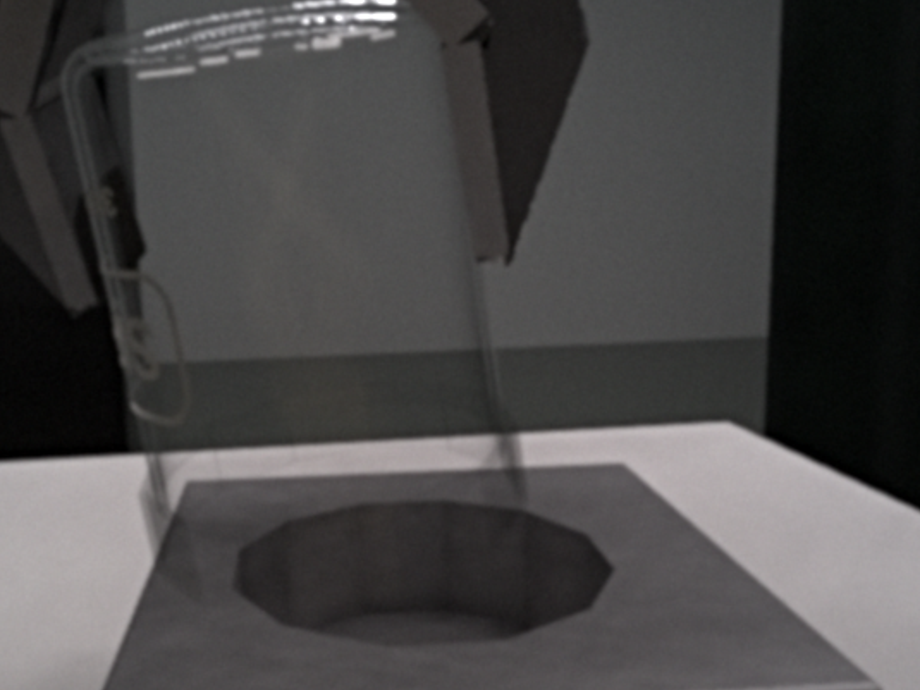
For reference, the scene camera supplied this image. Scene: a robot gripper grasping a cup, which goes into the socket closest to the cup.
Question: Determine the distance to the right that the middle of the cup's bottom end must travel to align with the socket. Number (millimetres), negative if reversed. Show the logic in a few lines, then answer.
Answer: Leading end at [341, 516], socket at [420, 559]
Gap along the axis ≈ 8.4 mm
Pushed straight in, it lands at [342, 555]
Its miss has a component of 77.6 px to the left
Scale that way ≈ 4.85 px/mm
Offset = 77.6 / 4.85 = 16.0 mm
=> 16.0
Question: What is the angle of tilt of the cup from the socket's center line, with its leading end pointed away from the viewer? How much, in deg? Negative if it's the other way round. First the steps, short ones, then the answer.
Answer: If it were straight, the cup would be seen about 71° from end-on
It's seen about 66° from end-on
Its upper end leans 71 - 66 = 5° toward the viewer, so its leading end points away from the viewer
=> 5
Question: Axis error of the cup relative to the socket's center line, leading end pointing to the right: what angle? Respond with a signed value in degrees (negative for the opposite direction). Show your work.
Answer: Leading end at [341, 516]
50 mm back along its center line: [300, 281]
If it were straight, that would be at [335, 274]
The difference has a component of 33.8 px to the left
At about 5.1 px/mm, that's 33.8 / 5.1 = 6.6 mm
Its upper end leans asin(6.6 / 50) = 8° that way, so its leading end points to the right
=> 8
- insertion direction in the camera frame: [0.02, 0.99, 0.15]
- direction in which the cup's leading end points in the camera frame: [0.15, 0.96, 0.25]
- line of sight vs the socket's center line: 68°
